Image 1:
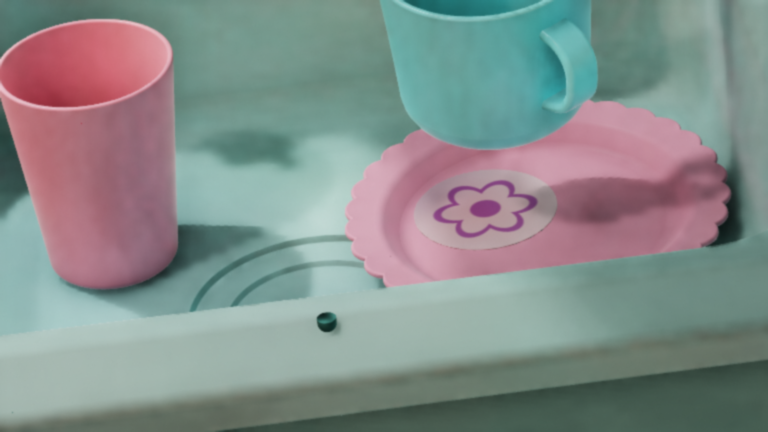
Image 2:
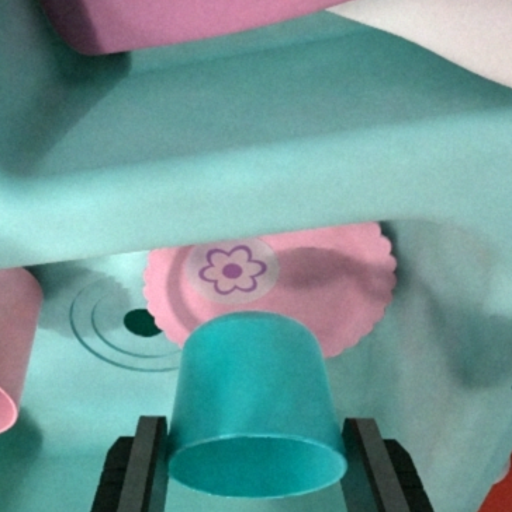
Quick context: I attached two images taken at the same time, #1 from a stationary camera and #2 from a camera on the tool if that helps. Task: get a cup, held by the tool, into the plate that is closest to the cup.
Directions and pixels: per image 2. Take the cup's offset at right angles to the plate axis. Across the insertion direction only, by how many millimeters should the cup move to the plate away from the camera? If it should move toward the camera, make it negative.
+4.1 mm

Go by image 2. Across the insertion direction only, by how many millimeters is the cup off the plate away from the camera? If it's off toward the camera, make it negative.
-4.1 mm

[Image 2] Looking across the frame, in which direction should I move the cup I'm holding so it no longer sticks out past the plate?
To the right.

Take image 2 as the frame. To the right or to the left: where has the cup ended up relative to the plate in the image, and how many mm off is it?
To the left, 5.1 mm

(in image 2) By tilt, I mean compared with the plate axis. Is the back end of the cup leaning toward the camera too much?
No

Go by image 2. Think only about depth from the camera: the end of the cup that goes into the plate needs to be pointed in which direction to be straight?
Away from the camera

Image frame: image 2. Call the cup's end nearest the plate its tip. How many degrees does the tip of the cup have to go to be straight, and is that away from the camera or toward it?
6°, away from the camera
